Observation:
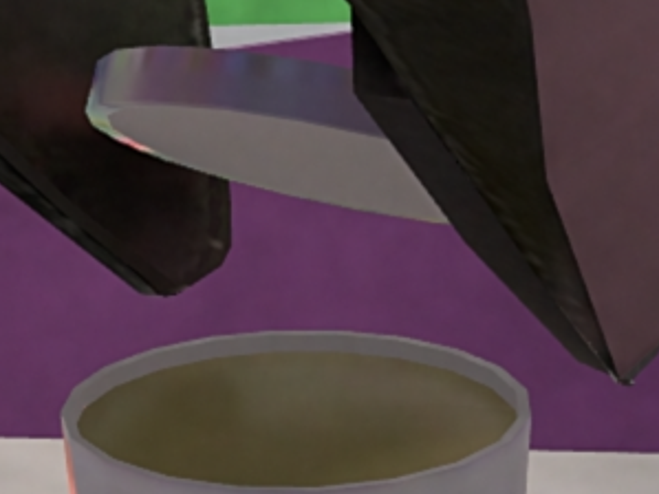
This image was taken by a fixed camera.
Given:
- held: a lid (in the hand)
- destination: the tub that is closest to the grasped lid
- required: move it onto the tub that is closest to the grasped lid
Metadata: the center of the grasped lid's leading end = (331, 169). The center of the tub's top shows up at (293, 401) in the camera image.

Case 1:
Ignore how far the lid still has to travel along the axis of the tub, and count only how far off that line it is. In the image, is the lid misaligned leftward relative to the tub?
No
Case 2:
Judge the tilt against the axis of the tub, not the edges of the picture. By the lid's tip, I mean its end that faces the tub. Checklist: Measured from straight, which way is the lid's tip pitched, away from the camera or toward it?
The tip is pitched 22° toward the camera.
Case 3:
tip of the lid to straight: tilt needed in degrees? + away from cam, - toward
+22°
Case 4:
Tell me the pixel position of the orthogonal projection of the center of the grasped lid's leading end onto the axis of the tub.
(287, 189)
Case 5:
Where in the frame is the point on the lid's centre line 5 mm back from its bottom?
(343, 118)
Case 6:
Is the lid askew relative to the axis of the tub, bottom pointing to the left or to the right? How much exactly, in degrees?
left, 14 degrees
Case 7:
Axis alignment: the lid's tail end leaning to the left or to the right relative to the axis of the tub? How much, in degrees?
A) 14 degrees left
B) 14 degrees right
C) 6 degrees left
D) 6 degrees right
B
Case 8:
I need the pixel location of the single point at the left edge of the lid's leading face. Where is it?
(87, 118)
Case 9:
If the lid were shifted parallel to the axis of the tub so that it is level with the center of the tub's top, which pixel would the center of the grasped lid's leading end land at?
(336, 374)
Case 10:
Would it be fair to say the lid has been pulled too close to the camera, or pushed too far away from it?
pushed
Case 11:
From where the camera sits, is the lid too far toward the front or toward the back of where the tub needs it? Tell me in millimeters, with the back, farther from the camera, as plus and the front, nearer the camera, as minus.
+7.5 mm
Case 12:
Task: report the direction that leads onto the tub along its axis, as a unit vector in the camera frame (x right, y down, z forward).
[0.05, 0.96, 0.27]
